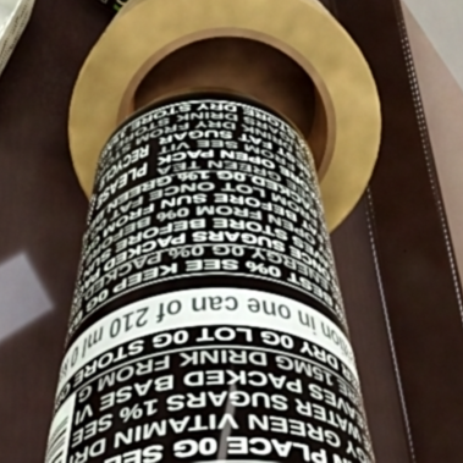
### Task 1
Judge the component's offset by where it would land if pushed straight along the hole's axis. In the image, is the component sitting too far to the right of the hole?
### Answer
No
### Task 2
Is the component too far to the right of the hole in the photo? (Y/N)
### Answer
N
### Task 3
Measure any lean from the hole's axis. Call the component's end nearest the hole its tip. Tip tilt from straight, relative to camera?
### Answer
19.4° toward the camera.
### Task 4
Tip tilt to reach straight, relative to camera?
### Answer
19.4° away from the camera.
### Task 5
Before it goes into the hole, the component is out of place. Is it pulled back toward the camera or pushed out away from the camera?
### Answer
Pushed out
